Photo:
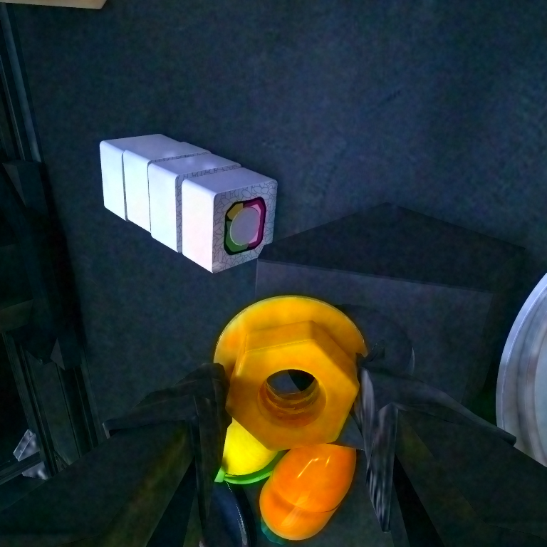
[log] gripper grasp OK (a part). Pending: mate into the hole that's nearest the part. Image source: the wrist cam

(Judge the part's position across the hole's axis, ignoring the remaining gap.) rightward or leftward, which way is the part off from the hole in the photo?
leftward
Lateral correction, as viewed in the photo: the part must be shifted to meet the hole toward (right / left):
Right
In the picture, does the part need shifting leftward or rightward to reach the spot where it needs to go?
It needs shifting rightward.
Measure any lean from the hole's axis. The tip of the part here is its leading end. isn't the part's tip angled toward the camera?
no
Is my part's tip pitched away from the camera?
Yes.
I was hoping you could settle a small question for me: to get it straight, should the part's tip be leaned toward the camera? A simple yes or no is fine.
Yes
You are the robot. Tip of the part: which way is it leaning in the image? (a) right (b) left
b
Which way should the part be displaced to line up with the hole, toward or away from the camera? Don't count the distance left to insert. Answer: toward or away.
away
